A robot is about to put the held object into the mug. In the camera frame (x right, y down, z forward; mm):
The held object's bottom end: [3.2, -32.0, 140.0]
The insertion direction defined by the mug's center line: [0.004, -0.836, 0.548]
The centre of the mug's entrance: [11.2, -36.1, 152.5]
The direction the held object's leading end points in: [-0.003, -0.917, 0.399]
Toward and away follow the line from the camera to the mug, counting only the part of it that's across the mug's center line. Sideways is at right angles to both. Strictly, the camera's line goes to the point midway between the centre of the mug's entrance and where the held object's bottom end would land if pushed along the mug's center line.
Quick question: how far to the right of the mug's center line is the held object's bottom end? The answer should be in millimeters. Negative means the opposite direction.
-7
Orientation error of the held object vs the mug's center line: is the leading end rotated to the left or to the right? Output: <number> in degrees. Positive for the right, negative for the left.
0.2
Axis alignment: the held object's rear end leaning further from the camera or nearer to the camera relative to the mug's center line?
Further
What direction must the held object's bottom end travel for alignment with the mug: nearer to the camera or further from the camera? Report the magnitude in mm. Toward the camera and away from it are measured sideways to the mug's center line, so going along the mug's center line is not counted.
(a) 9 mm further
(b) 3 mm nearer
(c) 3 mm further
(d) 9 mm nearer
a
